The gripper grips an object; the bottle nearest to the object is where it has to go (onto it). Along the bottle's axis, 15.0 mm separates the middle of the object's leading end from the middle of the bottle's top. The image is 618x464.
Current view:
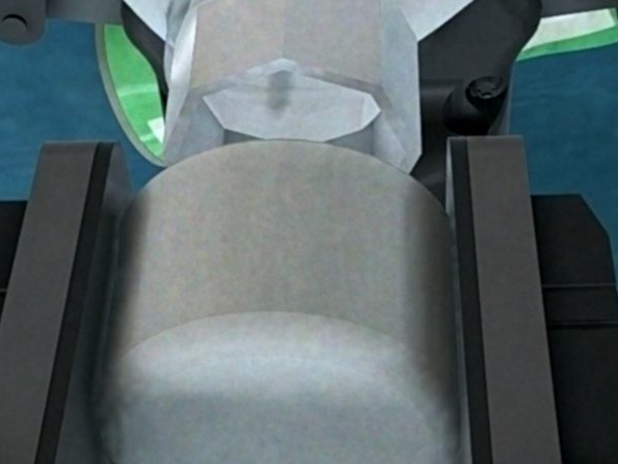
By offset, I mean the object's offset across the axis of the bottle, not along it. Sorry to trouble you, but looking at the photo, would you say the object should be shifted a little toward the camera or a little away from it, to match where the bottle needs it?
away

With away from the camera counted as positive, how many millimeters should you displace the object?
2 mm

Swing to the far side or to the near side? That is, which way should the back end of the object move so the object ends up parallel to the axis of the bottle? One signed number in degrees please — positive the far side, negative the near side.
0

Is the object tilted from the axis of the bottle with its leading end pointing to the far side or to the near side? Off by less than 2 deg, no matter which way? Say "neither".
neither
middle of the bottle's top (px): (290, 156)
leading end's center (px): (288, 258)
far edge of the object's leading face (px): (283, 361)
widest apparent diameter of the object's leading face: 344 px
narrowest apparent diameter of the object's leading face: 223 px
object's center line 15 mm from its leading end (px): (281, 388)
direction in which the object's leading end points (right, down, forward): [0.02, -0.73, 0.69]
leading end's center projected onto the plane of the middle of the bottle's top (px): (293, 144)
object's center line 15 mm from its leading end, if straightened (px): (282, 389)
